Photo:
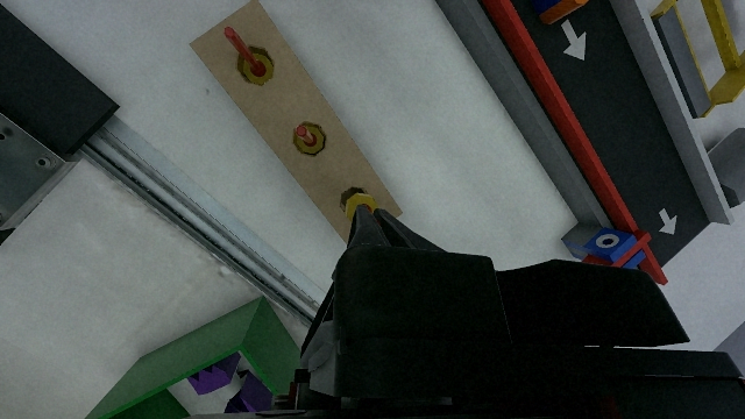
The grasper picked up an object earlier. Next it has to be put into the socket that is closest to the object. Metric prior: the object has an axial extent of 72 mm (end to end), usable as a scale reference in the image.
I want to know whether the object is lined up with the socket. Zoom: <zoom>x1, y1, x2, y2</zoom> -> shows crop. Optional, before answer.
<zoom>280, 150, 400, 270</zoom>
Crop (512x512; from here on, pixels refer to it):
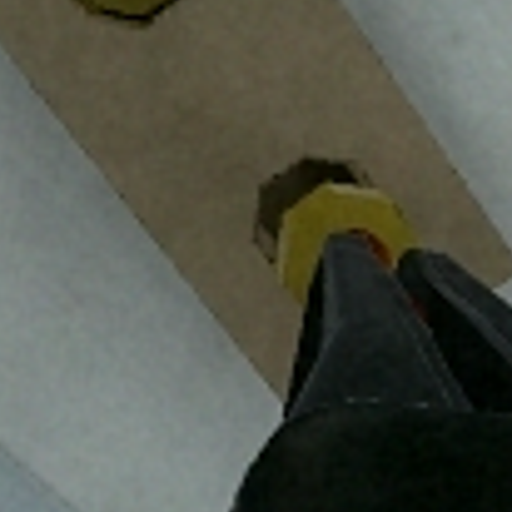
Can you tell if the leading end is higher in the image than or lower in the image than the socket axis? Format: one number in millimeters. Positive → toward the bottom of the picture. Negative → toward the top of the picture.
-2
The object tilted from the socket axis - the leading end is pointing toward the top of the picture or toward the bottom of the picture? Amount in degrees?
Unclear from this view: somewhere between 12° up and 57° down. A closer look or another angle would help.
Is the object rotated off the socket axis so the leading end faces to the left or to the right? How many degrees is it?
Can't tell exactly from this view: somewhere between 28° left and 41° right. I'd look again from closer, or from another side.
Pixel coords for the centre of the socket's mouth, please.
[321, 222]
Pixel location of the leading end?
[327, 229]
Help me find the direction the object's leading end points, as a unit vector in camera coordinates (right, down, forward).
[-0.20, -0.20, 0.96]
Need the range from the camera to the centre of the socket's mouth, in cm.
22.0 cm
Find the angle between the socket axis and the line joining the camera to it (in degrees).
12°
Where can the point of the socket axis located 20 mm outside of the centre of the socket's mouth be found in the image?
[333, 241]
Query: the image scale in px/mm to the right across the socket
5.1
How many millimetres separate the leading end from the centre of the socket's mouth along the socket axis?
Unclear from nearly end-on: about 1 to 24 mm. A look from the side would settle it.
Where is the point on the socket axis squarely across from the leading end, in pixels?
[331, 239]
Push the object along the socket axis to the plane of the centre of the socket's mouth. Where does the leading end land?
[316, 213]
